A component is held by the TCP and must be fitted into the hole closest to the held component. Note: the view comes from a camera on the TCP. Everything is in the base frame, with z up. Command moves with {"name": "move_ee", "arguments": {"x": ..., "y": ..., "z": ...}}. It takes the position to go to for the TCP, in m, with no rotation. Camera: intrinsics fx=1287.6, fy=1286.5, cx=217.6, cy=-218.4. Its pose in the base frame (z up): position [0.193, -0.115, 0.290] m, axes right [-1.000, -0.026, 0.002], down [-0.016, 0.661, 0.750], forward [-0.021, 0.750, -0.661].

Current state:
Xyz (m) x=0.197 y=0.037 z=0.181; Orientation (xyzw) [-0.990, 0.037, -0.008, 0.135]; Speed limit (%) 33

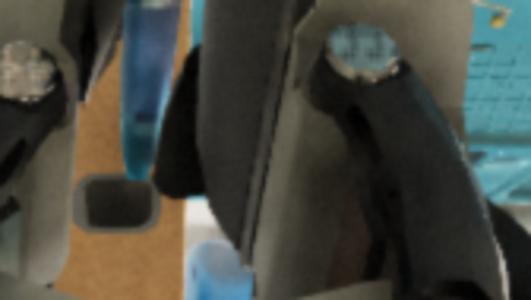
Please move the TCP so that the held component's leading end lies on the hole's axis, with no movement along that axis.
{"name": "move_ee", "arguments": {"x": 0.201, "y": 0.037, "z": 0.183}}
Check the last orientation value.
[-0.990, 0.037, -0.008, 0.135]
